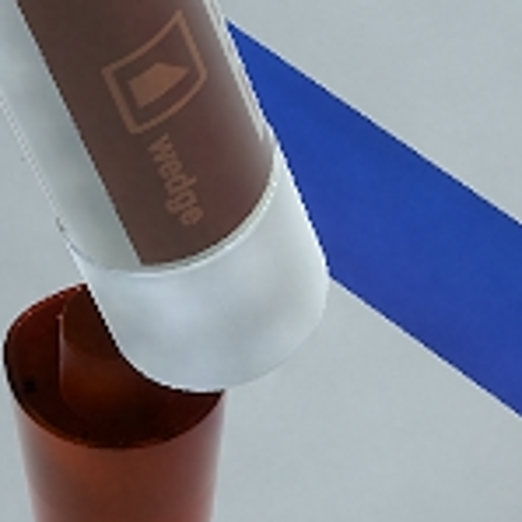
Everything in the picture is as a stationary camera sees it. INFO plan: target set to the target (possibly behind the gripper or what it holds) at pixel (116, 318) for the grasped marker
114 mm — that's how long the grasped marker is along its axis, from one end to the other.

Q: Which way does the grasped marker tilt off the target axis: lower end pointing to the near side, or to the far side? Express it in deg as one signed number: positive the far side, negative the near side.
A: 6
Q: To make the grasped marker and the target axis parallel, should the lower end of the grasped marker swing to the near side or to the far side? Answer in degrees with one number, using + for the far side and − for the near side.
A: -6
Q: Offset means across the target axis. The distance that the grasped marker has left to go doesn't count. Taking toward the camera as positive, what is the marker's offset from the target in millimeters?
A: 2.3 mm
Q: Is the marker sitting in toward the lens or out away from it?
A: in
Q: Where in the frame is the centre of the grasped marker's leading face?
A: (219, 297)
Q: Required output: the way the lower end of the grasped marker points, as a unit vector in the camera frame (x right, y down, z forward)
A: [0.33, 0.60, 0.73]
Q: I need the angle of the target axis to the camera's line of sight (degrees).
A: 41°
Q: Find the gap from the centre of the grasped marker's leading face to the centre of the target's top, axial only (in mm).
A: 5.1 mm
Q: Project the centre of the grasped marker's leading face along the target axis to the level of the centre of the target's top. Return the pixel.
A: (219, 339)
